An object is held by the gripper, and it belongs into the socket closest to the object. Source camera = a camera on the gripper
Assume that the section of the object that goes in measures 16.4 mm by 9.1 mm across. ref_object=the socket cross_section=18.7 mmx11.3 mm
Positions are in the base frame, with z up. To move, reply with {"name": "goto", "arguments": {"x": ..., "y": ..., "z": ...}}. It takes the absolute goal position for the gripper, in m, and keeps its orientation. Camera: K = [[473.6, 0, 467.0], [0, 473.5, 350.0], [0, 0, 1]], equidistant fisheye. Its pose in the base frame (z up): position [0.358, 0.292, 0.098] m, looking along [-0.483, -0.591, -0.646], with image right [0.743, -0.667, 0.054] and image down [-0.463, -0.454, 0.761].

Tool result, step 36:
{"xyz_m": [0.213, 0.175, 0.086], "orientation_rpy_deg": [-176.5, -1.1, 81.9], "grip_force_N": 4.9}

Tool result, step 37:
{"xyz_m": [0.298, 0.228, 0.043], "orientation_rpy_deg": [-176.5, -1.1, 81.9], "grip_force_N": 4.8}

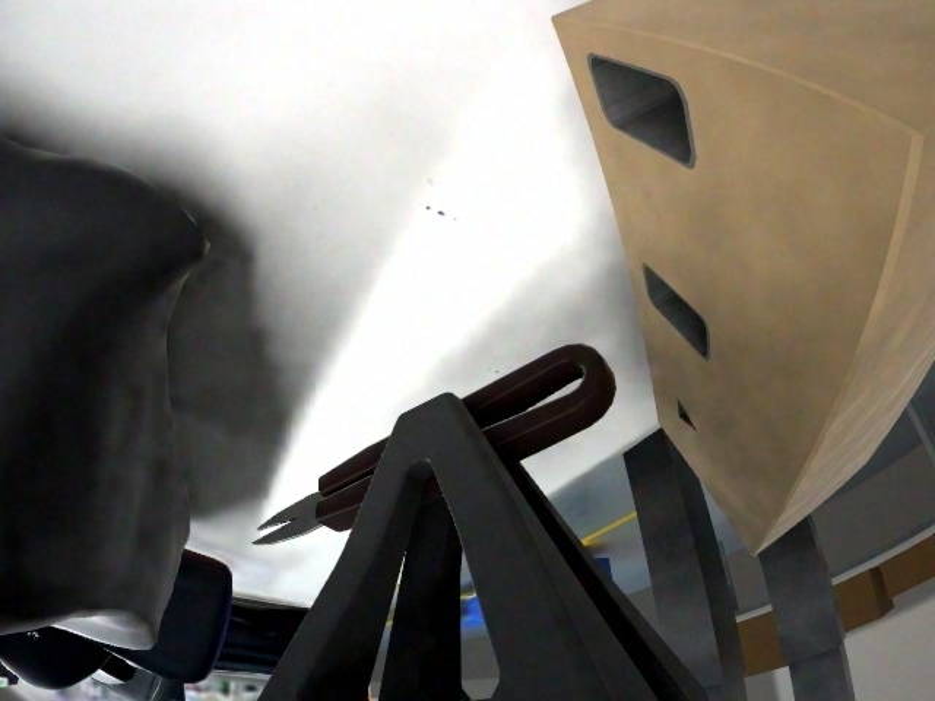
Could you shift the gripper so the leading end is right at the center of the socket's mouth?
{"name": "goto", "arguments": {"x": 0.314, "y": 0.228, "z": 0.039}}

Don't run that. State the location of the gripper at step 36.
[0.213, 0.175, 0.086]
